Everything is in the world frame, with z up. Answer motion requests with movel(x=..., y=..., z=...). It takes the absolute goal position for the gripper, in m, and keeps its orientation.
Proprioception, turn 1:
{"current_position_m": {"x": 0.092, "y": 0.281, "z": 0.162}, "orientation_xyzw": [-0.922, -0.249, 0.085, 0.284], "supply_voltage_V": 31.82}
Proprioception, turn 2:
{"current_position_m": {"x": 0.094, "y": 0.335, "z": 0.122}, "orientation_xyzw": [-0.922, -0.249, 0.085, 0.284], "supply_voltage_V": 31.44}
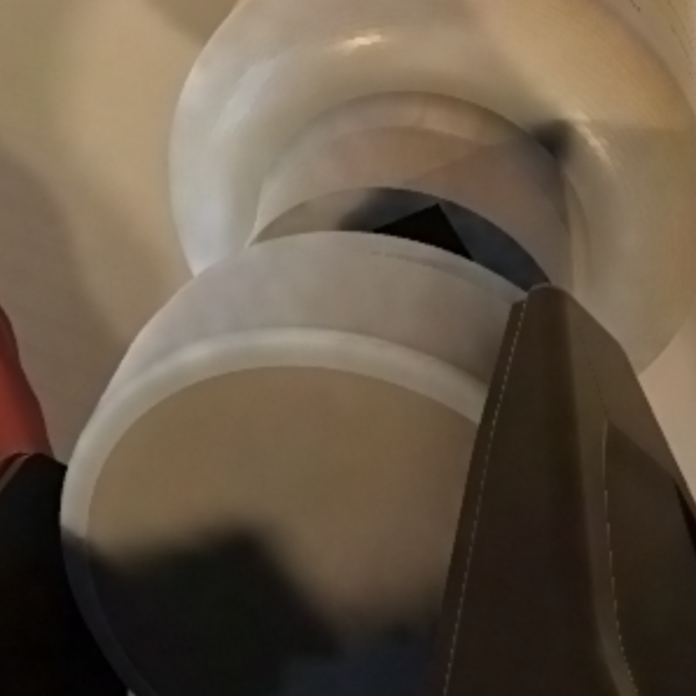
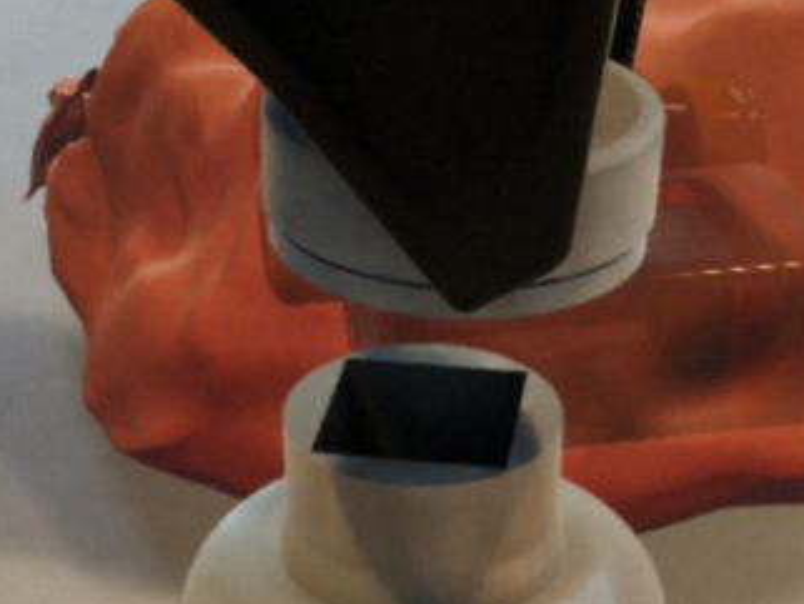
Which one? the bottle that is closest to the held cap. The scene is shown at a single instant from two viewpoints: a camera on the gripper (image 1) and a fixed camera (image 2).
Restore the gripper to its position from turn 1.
movel(x=0.092, y=0.281, z=0.162)
